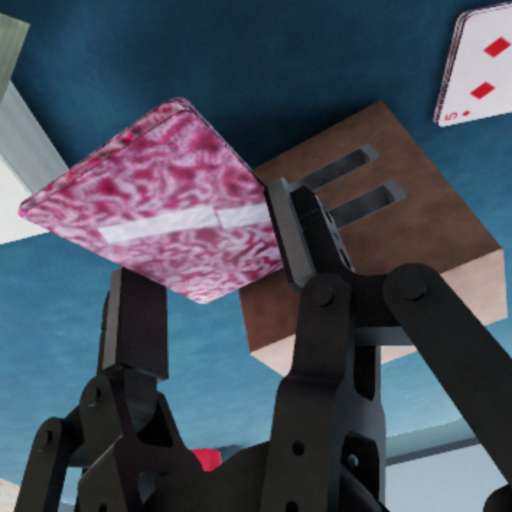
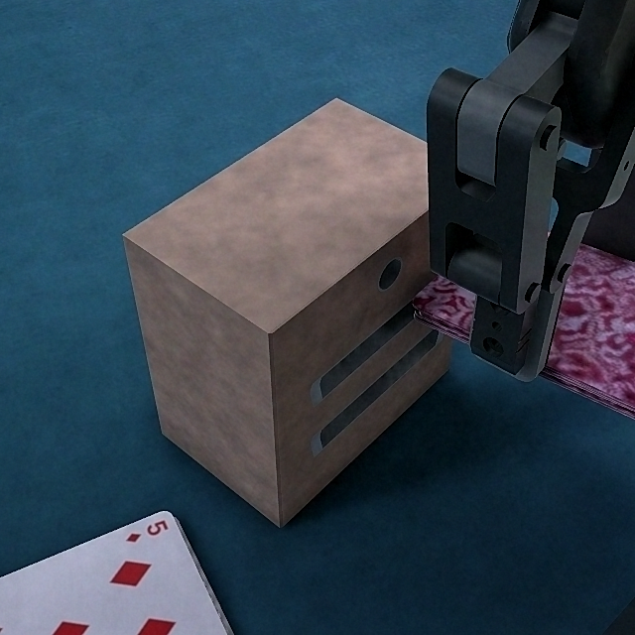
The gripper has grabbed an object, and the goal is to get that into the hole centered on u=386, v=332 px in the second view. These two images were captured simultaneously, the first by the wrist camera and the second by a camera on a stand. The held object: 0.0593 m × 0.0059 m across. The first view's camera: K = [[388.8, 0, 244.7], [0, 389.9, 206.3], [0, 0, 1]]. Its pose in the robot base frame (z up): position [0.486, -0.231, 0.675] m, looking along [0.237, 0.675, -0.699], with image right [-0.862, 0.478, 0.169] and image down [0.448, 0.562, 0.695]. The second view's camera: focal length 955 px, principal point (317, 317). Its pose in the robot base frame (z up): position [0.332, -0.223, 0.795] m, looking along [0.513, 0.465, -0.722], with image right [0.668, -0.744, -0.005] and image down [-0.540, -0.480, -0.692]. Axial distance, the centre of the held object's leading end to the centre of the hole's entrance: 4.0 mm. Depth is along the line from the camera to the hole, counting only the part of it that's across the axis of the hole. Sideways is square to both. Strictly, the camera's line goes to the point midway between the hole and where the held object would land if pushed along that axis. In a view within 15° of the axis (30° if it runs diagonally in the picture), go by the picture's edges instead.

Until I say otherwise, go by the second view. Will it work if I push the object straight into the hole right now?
No. Tilt the object's rear end 7° down in the image and 3° away from the camera, pivoting on its leading end. Move the object 31.2 mm down in the image and 11.8 mm towards the camera. Then slide it straight in.
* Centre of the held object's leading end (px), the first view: (257, 272)
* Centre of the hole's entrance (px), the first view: (320, 226)
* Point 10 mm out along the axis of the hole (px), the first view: (312, 213)
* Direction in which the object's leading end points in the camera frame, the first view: [0.51, 0.46, 0.73]
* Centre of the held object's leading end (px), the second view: (457, 263)
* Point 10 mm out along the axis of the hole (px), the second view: (410, 348)
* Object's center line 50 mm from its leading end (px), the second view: (598, 319)
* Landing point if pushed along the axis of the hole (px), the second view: (447, 257)
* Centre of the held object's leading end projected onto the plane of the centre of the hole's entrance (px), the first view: (261, 277)
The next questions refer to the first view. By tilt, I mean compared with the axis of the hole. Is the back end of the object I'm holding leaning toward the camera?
Yes.
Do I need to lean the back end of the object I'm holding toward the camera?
No.
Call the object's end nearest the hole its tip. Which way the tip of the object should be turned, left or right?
It should be turned to the left.
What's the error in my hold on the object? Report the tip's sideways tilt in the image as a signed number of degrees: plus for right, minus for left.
5°
